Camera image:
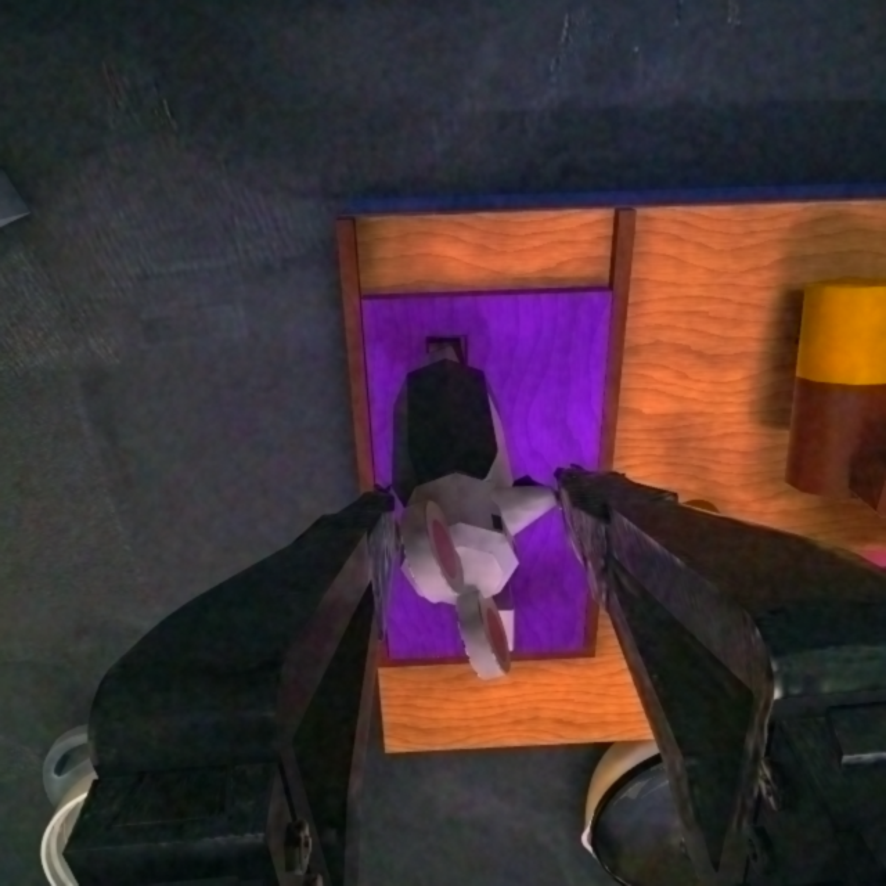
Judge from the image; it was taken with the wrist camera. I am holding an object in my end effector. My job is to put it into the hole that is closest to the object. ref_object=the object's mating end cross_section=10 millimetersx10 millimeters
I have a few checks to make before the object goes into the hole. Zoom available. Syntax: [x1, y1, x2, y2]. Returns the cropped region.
[360, 300, 500, 440]
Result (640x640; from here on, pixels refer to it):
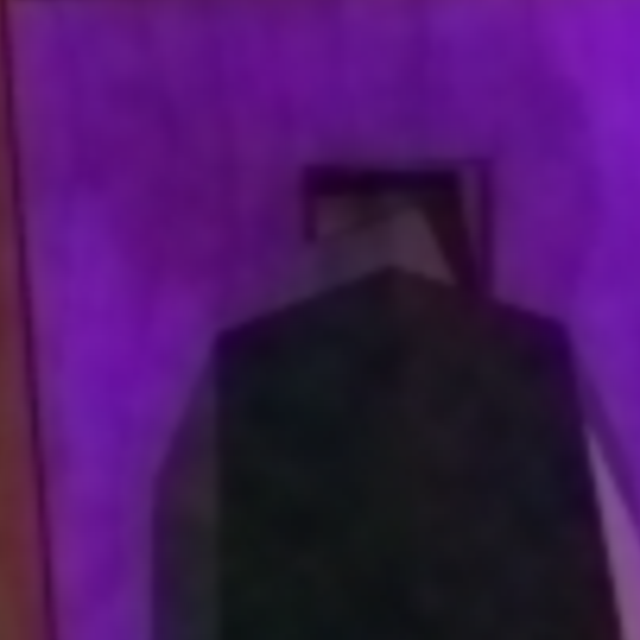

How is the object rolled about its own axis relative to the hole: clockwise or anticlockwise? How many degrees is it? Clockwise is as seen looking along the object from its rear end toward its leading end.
Anticlockwise, 22°

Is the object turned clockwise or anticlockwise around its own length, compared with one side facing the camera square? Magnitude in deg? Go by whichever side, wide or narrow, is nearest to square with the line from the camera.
Anticlockwise, 19°

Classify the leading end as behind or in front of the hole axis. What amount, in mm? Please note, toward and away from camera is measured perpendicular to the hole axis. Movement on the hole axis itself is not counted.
0.0 mm

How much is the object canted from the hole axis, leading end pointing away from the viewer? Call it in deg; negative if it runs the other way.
-11
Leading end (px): [374, 267]
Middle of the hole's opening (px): [399, 255]
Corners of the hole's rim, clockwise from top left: [307, 172], [488, 166], [489, 336], [313, 343]
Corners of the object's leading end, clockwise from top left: [292, 239], [408, 193], [455, 294], [342, 338]
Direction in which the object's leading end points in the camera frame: [-0.04, -0.60, 0.80]
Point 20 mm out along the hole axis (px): [414, 362]
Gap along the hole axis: 1.6 mm
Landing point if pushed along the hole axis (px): [373, 259]
